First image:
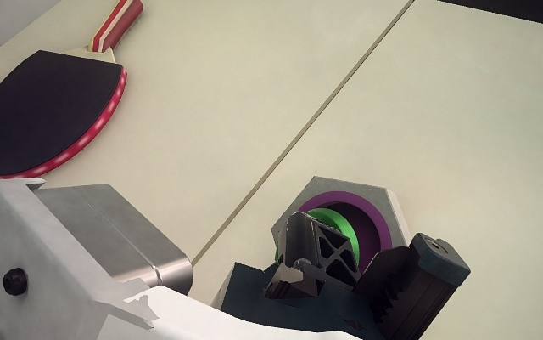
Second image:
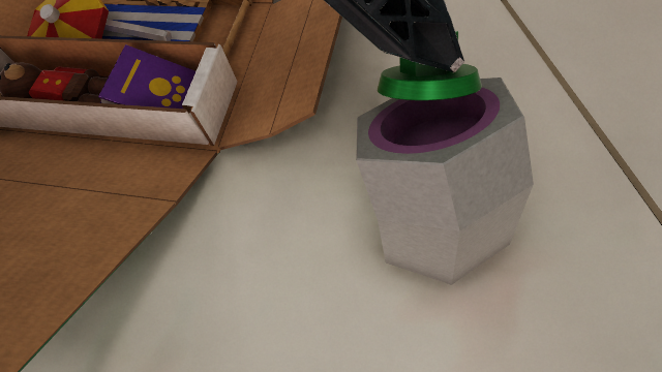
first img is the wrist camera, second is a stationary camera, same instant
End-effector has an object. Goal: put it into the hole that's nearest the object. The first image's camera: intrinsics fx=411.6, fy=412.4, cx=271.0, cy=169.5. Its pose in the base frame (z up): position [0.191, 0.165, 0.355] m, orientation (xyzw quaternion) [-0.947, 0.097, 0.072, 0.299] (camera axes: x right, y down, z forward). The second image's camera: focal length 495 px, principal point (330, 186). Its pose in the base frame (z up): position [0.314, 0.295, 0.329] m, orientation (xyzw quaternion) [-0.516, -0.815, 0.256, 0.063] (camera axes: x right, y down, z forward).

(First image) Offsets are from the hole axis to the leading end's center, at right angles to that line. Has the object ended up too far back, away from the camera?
Yes
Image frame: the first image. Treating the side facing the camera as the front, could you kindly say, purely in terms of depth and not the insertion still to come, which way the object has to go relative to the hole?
Toward the front
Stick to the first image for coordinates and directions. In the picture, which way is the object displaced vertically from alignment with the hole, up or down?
Down
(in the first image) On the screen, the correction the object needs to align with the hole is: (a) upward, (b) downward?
(a) upward
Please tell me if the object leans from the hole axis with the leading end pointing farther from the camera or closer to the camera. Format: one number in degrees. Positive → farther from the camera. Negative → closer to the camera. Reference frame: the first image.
-17
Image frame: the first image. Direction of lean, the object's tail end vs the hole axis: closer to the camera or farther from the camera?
farther
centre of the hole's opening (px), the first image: (336, 244)
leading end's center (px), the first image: (321, 251)
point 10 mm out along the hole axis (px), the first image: (330, 245)
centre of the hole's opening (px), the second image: (431, 116)
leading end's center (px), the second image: (428, 88)
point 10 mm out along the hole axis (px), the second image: (426, 94)
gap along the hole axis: 9.7 mm
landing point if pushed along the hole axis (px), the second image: (433, 109)
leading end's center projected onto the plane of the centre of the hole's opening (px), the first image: (327, 250)
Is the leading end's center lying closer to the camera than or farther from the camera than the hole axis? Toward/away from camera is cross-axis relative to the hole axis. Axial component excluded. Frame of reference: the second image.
farther
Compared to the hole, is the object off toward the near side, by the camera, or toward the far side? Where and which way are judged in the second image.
Toward the far side, 5.5 mm.
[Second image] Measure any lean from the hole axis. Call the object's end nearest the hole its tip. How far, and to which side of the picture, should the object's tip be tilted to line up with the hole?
13° to the right
